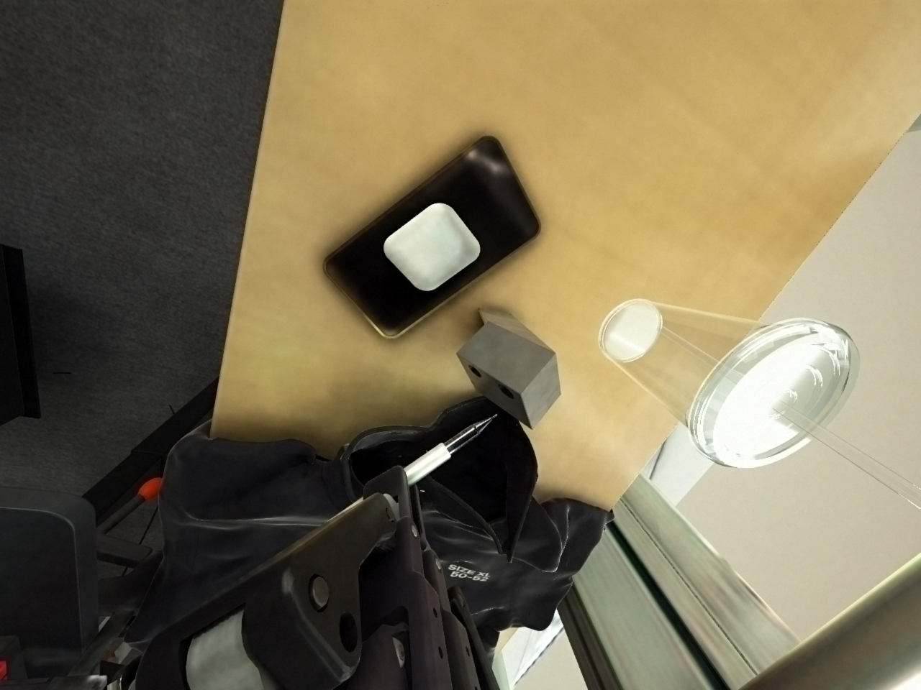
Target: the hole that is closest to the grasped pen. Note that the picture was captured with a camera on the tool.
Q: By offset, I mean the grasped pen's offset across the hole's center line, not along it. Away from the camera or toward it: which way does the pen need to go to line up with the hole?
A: away
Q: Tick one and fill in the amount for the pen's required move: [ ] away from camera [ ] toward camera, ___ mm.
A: Away from camera, 5.2 mm
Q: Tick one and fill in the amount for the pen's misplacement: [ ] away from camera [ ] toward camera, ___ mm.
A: Toward camera, 5.2 mm
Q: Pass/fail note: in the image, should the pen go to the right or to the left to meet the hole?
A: To the left
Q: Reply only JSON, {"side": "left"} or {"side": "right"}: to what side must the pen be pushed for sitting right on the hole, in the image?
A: {"side": "left"}
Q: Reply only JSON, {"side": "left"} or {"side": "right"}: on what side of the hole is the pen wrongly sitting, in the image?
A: {"side": "right"}
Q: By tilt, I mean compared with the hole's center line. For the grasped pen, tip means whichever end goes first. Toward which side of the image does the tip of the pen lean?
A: Right
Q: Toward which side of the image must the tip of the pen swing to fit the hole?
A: Left
